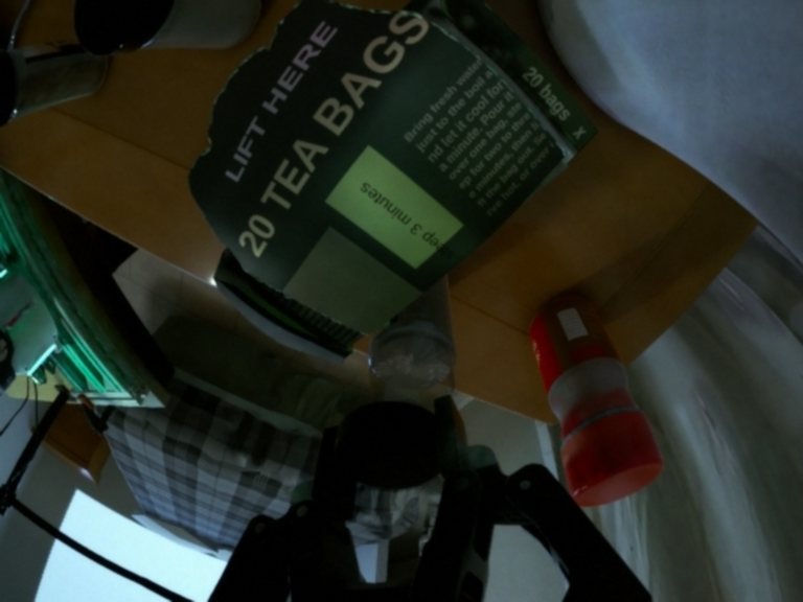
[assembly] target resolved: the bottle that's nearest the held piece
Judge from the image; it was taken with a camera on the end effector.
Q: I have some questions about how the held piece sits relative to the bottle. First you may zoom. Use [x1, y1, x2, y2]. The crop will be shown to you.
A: [310, 290, 530, 510]
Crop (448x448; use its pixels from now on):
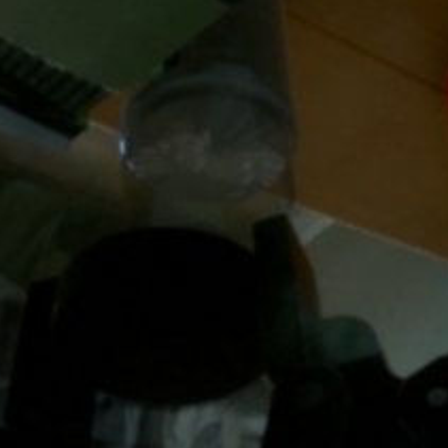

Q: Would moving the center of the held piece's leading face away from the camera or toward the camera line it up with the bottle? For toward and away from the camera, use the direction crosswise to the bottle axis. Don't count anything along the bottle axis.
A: Toward

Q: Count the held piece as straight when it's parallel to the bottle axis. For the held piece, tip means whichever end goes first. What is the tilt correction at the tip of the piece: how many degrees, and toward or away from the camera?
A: 8.3° toward the camera

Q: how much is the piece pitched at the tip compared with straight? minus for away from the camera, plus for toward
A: -8.3°

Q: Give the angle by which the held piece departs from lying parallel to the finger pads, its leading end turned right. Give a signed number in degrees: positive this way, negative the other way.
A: +0.4

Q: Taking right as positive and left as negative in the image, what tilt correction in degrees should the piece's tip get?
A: 1.9°

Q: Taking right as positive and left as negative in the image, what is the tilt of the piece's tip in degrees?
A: -1.9°

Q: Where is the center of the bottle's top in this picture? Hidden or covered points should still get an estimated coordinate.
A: [208, 154]

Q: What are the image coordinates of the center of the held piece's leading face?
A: [167, 302]

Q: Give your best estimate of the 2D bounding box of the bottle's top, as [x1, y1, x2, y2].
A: [129, 96, 287, 204]

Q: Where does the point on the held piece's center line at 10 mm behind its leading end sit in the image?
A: [166, 341]

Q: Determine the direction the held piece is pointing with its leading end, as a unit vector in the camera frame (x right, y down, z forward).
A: [0.00, -0.47, 0.88]

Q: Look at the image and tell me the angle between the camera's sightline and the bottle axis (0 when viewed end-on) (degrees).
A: 47.0

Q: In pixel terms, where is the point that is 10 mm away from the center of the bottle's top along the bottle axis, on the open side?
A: [207, 187]

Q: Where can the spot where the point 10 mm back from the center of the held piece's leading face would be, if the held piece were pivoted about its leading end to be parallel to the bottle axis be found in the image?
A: [164, 344]

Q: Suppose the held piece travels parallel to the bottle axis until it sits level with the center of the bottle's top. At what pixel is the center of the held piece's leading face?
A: [176, 170]

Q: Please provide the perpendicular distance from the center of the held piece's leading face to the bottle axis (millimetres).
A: 9
